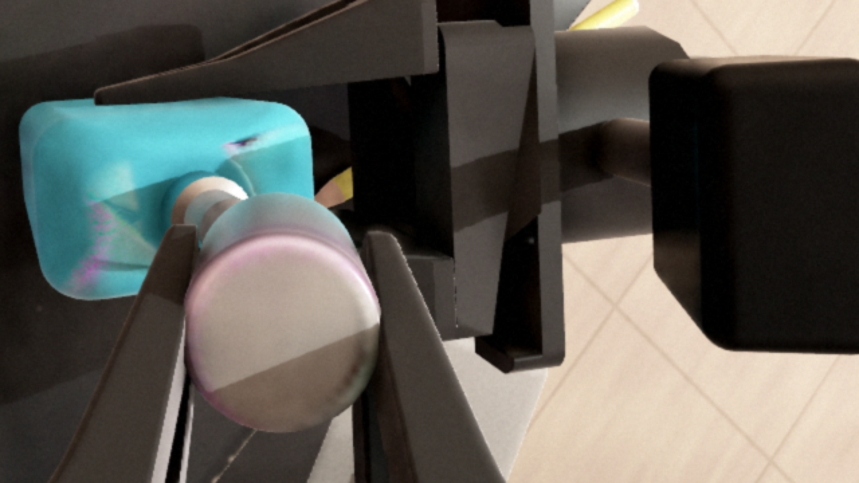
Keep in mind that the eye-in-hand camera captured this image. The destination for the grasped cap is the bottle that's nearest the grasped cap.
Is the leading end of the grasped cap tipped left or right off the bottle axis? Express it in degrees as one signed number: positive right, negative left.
18

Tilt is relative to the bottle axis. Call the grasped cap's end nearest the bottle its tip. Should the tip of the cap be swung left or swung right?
It should be swung left.

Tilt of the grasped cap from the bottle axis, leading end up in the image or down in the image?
Up

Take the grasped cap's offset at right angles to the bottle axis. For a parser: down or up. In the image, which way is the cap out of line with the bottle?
down
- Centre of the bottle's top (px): [231, 230]
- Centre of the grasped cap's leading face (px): [277, 272]
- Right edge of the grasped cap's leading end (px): [358, 273]
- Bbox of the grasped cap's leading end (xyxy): [196, 192, 358, 350]
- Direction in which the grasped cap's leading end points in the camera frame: [0.01, -0.09, 1.00]
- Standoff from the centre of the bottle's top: 19 mm
